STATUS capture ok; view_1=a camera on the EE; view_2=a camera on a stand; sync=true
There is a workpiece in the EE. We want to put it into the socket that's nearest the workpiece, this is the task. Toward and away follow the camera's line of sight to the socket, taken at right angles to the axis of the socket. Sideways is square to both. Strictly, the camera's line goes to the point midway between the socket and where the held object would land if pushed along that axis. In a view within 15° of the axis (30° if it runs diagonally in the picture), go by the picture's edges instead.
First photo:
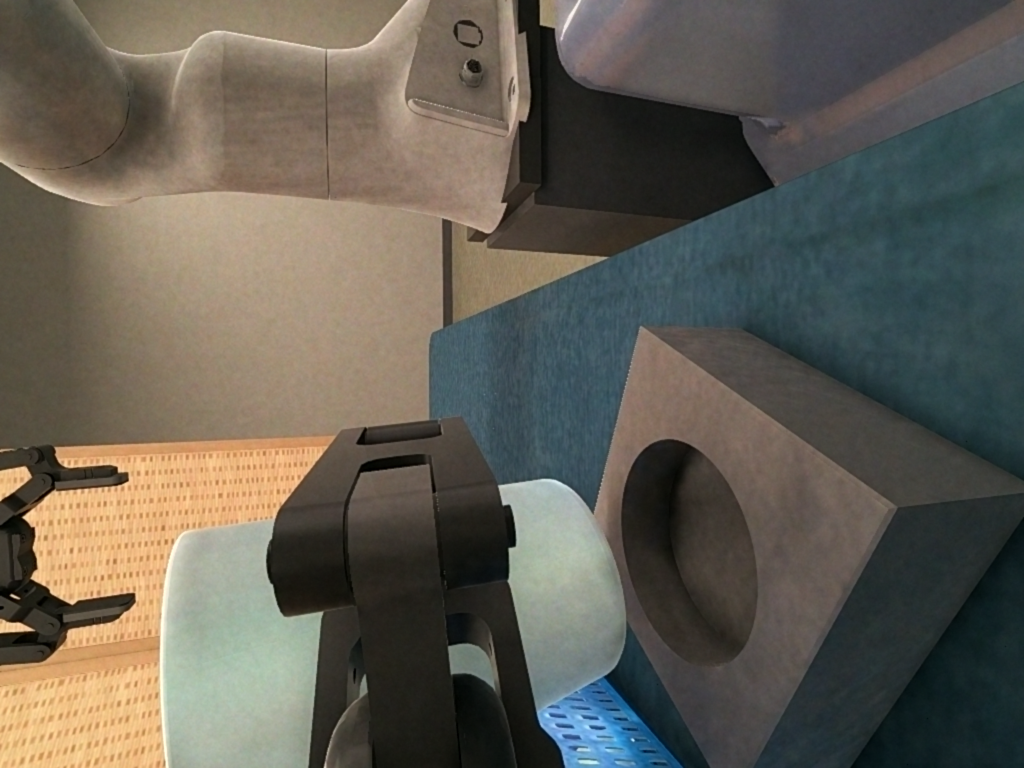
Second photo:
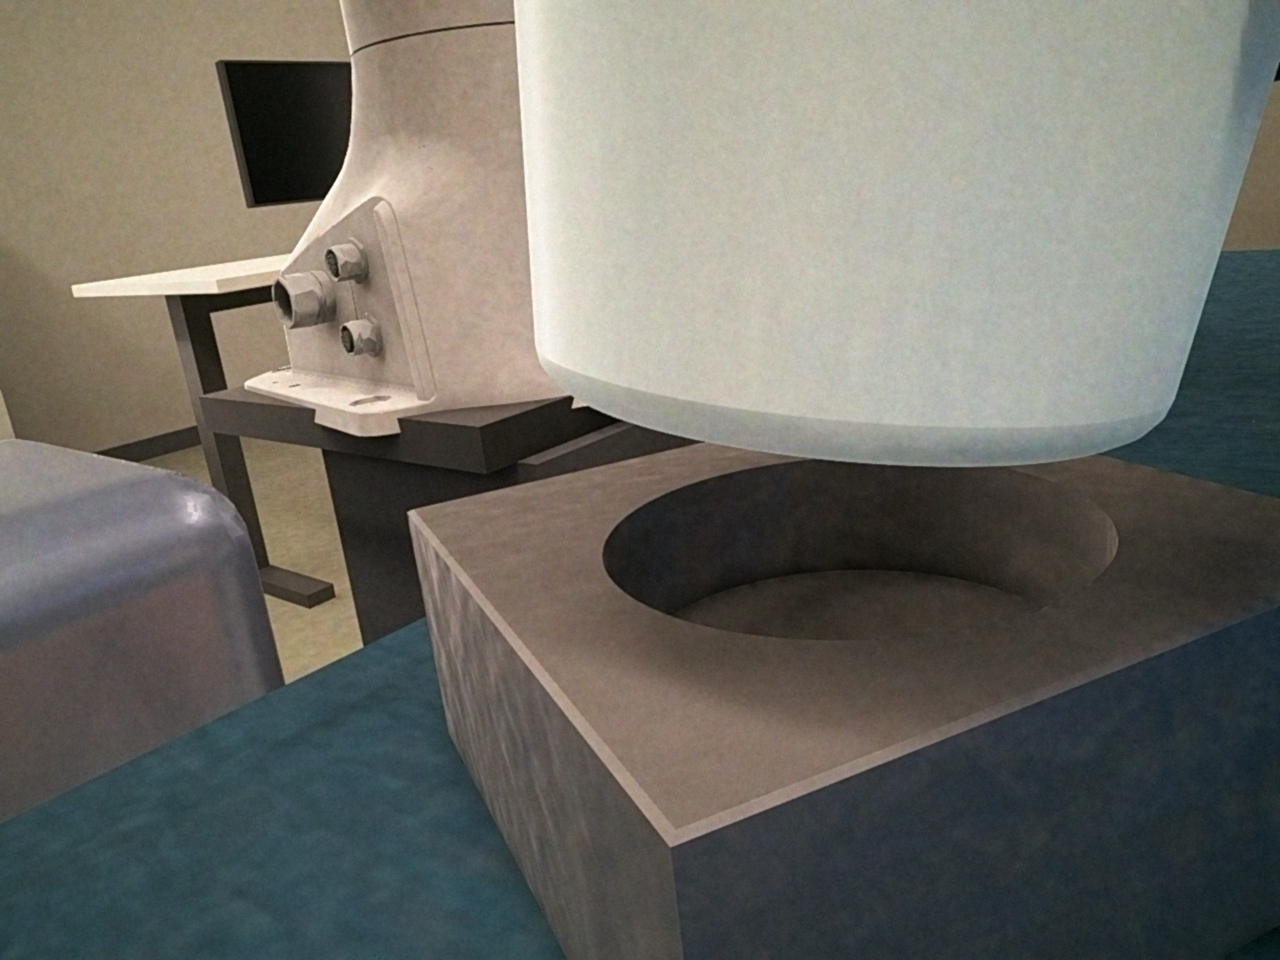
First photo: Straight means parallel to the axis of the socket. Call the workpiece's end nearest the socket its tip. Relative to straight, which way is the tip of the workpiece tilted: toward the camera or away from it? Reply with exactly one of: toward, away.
away

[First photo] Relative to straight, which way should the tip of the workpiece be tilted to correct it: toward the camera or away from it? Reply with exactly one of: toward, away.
toward

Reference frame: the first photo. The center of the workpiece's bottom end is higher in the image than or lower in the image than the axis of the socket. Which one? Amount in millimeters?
2.9 mm lower

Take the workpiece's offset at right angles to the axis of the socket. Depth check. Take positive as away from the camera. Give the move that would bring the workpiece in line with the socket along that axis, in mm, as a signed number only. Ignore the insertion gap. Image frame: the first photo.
-24.4

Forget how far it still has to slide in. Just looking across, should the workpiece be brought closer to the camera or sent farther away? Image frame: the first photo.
closer

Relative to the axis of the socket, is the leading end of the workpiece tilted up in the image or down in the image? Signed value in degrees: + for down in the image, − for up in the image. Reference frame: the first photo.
-9

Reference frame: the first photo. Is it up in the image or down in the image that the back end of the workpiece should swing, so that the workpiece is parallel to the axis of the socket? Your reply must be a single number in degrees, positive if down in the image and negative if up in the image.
-9
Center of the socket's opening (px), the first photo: x=676, y=547
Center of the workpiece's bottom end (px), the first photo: x=574, y=570
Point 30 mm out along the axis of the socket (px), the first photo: x=589, y=558
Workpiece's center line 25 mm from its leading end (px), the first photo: x=506, y=591
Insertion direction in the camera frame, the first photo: [0.95, -0.01, 0.31]
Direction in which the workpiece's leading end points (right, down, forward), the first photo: [0.91, -0.14, 0.40]
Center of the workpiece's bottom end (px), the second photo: x=833, y=390
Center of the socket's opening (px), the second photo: x=845, y=527
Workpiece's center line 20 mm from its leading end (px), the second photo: x=855, y=195
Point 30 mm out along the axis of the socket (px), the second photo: x=834, y=308
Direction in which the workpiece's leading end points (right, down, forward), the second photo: [-0.05, 0.95, 0.30]
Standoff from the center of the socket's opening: 24.9 mm
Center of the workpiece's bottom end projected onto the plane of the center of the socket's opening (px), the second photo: x=845, y=604
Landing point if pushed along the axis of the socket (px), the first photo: x=638, y=561
